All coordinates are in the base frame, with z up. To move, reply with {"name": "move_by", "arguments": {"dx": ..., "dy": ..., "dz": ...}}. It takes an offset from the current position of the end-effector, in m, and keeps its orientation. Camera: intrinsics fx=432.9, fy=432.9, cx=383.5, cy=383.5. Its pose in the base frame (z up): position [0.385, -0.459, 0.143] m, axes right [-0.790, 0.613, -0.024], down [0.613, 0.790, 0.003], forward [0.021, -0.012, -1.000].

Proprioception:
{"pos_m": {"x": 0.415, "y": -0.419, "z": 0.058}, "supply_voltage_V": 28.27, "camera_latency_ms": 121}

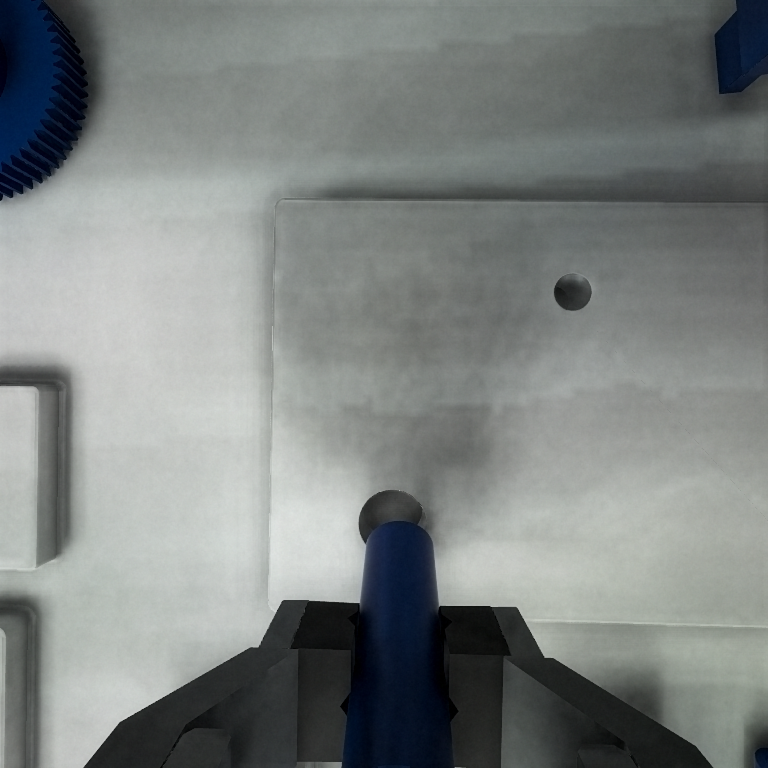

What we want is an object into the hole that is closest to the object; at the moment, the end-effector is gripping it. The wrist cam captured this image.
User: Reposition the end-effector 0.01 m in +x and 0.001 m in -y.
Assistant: {"name": "move_by", "arguments": {"dx": 0.010, "dy": -0.001, "dz": 0.000}}

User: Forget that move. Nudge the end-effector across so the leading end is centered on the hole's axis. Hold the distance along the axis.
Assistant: {"name": "move_by", "arguments": {"dx": -0.001, "dy": -0.004, "dz": 0.000}}
